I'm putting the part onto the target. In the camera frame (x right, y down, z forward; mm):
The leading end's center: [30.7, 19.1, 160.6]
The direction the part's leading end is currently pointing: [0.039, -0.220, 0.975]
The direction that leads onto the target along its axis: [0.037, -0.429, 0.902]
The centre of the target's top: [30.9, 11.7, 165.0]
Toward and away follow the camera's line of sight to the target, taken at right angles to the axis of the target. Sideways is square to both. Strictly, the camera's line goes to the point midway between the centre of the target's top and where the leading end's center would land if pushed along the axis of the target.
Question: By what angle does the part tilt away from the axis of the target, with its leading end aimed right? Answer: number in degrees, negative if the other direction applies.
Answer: -3.5
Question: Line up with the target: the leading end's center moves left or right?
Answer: right
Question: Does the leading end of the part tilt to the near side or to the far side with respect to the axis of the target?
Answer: far side
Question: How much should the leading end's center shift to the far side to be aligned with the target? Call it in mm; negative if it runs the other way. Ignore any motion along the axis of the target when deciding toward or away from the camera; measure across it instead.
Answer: -4.6
